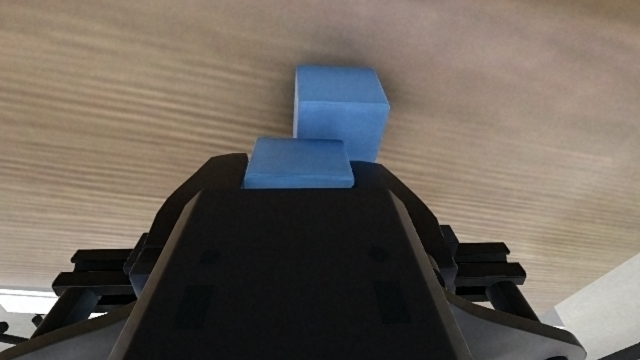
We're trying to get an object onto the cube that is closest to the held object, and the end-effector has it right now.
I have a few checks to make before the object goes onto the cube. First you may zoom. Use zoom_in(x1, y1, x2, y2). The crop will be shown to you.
zoom_in(200, 20, 460, 280)
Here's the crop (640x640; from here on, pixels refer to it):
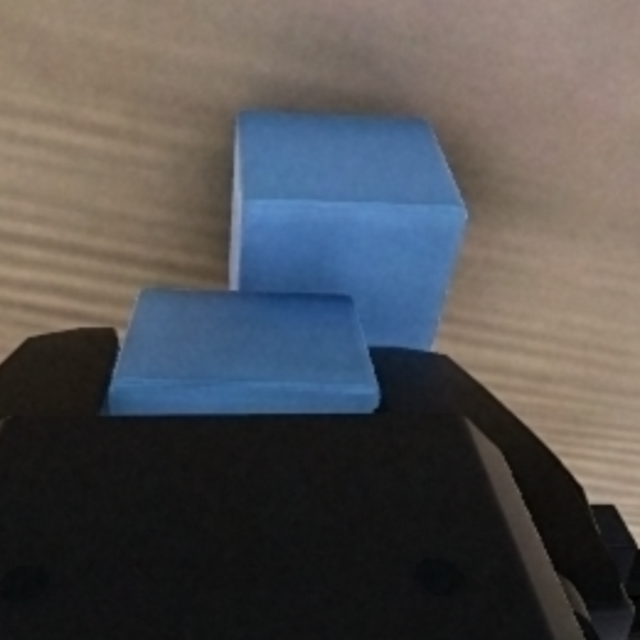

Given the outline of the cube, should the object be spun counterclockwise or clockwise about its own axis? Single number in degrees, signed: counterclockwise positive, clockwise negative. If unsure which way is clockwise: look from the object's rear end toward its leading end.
0

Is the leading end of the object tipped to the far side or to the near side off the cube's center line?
Far side

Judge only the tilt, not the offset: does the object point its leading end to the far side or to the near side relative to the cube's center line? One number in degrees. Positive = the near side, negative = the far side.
-16

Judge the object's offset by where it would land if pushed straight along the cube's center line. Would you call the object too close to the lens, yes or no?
No
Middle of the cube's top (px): [343, 298]
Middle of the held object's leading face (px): [243, 381]
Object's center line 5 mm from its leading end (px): [243, 398]
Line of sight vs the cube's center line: 39°
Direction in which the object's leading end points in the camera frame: [-0.06, -0.49, 0.87]
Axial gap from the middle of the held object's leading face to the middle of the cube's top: 4.3 mm
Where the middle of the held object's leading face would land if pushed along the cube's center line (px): [243, 361]
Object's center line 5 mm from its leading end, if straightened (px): [244, 406]
